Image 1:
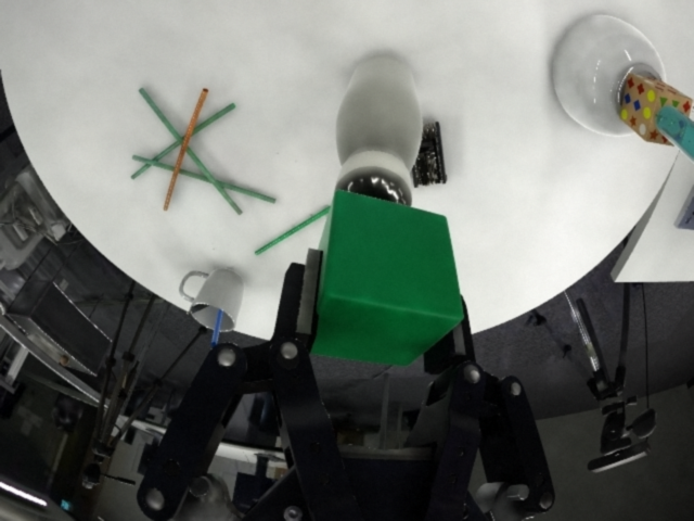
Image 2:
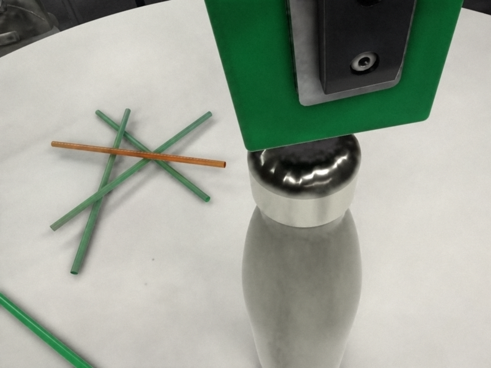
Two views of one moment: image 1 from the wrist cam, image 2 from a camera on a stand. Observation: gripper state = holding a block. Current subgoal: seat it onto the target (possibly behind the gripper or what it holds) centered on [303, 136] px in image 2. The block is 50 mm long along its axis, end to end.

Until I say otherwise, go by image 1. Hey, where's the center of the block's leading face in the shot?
(375, 239)

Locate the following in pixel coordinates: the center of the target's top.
(371, 211)

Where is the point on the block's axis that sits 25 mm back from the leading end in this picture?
(375, 284)

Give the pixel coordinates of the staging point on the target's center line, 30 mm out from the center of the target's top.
(367, 250)

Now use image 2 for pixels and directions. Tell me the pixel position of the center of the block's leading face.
(319, 80)

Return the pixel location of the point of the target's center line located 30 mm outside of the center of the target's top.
(305, 64)

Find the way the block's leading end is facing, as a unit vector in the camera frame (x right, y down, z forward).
[0.18, 0.56, 0.81]

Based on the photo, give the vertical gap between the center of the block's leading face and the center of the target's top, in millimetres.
25 mm

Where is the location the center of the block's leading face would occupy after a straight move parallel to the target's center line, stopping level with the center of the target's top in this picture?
(315, 139)

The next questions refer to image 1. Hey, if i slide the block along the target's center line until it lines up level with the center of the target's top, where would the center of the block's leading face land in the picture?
(378, 206)

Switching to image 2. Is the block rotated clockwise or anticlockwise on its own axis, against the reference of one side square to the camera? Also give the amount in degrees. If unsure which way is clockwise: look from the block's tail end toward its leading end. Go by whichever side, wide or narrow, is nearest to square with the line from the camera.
anticlockwise, 10°

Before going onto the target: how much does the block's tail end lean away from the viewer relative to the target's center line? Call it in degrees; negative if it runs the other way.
-6

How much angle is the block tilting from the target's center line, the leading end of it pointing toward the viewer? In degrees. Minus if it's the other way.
-6

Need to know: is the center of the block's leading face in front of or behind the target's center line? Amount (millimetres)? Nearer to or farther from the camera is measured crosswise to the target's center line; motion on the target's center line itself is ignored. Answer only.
in front, 1 mm

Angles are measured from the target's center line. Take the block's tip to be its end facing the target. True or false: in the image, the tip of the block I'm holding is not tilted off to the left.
True

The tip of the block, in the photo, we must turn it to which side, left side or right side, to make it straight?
left

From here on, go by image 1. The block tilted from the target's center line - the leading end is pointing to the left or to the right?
left

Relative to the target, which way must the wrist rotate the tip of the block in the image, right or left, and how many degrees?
Right, 3 degrees
